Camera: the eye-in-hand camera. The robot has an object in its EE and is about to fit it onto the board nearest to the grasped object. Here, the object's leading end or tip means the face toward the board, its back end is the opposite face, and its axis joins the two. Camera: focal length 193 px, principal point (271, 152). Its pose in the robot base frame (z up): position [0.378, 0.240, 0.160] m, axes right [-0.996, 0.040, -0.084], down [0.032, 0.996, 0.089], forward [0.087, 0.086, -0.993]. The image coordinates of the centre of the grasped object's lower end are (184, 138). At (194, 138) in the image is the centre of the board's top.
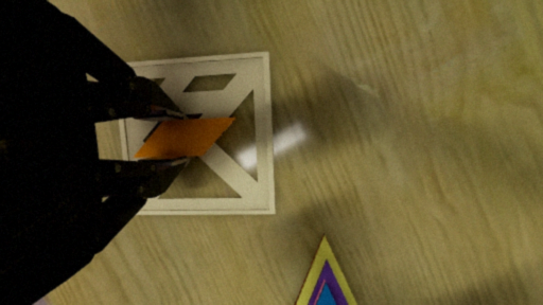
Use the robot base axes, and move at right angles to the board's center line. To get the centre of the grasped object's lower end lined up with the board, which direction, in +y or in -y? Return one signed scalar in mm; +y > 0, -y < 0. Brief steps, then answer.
Move down in the image ≈ 0.9 mm, along [0.01, 1.00, 0.00]
Move away from the camera ≈ -7.6 mm, along [1.00, -0.01, 0.00]
y: 0.9 × 1.0 + -7.6 × -0.01 = 1.0 mm
Answer: +1.0

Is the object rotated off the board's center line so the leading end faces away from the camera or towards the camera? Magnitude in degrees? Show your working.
If it were straight, the object would be seen about 29° from end-on
It's seen about 29° from end-on
Its back end leans 29 - 29 = 0°
Answer: 0 degrees

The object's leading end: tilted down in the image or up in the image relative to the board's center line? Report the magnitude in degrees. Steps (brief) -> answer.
Leading end at (184, 138)
10 mm back along its center line: (177, 138)
If it were straight, that would be at (177, 138)
The difference has a component of 0.1 px down in the image
At about 1.29 px/mm, that's 0.1 / 1.29 = 0.1 mm
Its back end leans asin(0.1 / 10) = 1° that way, so its leading end points up in the image
Answer: Up, 1 degree

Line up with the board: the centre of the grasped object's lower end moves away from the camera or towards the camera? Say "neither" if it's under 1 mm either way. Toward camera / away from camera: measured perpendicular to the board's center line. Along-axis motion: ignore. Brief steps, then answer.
Leading end at (184, 138), board at (194, 138)
Gap along the axis ≈ 3.0 mm
Pushed straight on, it lands at (186, 137)
Its miss has a component of 8.6 px away from the camera
Scale that way ≈ 1.14 px/mm
Offset = 8.6 / 1.14 = 7.5 mm
Answer: Towards

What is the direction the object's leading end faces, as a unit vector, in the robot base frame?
[0.01, -0.01, -1.00]

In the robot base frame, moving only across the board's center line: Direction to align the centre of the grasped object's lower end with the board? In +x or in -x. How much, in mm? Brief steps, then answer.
Move down in the image ≈ 0.9 mm, along [0.01, 1.00, 0.00]
Move away from the camera ≈ -7.6 mm, along [1.00, -0.01, 0.00]
x: 0.9 × 0.01 + -7.6 × 1.0 = -7.6 mm
Answer: -x, 7.6 mm
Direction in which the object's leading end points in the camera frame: [0.08, -0.10, 0.99]
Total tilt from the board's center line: 1 degree
